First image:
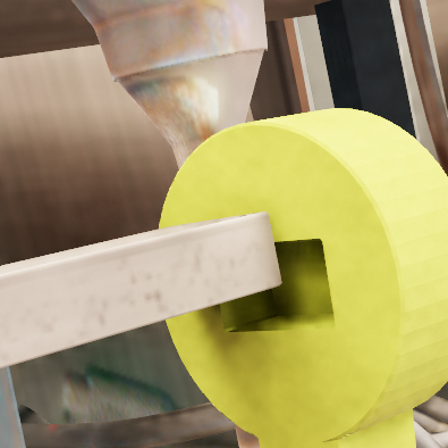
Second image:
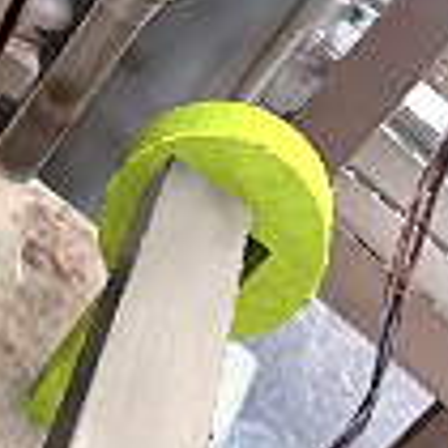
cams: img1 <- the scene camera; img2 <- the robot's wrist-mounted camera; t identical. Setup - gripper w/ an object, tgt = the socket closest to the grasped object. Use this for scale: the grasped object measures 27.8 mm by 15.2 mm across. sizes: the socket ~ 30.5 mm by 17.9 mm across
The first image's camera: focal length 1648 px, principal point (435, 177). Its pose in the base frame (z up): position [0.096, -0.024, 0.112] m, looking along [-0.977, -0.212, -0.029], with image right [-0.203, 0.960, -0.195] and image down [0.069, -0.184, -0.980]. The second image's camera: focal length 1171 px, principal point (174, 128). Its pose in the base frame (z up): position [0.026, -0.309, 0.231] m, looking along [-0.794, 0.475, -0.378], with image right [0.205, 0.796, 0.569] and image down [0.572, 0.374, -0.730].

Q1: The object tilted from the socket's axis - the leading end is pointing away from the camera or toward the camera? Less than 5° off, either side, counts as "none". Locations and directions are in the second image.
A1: none
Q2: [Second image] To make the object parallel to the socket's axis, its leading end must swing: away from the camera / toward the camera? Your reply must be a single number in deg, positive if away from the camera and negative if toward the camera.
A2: 0.4
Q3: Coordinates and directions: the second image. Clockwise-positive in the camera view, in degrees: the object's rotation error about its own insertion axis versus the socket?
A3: -2.5°
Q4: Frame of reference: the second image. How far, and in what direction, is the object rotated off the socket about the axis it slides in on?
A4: 2.5 degrees counterclockwise
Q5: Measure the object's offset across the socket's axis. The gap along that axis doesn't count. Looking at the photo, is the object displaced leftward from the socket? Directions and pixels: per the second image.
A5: Yes
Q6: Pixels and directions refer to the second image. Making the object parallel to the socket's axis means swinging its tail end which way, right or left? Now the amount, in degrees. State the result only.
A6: Left, 0.9°
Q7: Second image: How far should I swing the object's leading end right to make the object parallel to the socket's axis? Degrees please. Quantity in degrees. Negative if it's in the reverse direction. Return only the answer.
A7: 0.9
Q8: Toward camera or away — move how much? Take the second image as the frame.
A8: 11.0 mm away from the camera.
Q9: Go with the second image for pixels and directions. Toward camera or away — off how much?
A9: 11.0 mm toward the camera.
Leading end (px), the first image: (225, 255)
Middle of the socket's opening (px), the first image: (271, 286)
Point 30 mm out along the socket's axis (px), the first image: (164, 317)
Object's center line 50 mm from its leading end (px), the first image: (37, 304)
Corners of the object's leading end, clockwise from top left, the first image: (170, 226), (268, 210), (282, 285), (184, 297)
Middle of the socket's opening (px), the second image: (211, 240)
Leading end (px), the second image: (196, 200)
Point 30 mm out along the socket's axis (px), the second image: (197, 292)
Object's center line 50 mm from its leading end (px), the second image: (172, 288)
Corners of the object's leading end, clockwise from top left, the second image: (172, 152), (252, 210), (220, 247), (141, 191)
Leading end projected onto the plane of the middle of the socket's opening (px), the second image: (197, 200)
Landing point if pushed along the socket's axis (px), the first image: (226, 254)
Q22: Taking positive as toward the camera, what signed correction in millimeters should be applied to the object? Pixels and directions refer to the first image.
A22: +9.9 mm
